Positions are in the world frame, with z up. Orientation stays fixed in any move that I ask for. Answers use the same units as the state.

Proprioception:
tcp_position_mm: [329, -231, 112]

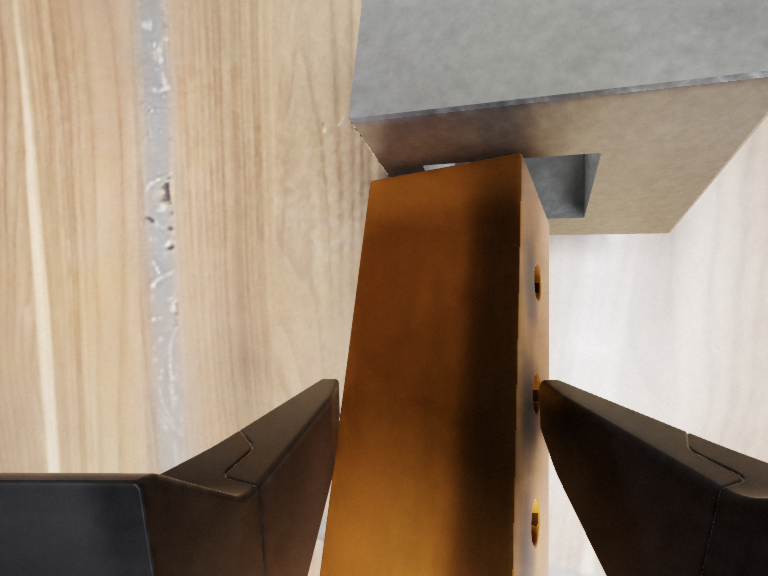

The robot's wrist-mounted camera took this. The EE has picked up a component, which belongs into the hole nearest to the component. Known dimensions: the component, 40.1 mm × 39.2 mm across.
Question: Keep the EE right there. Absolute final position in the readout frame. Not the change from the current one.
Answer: [329, -231, 112]
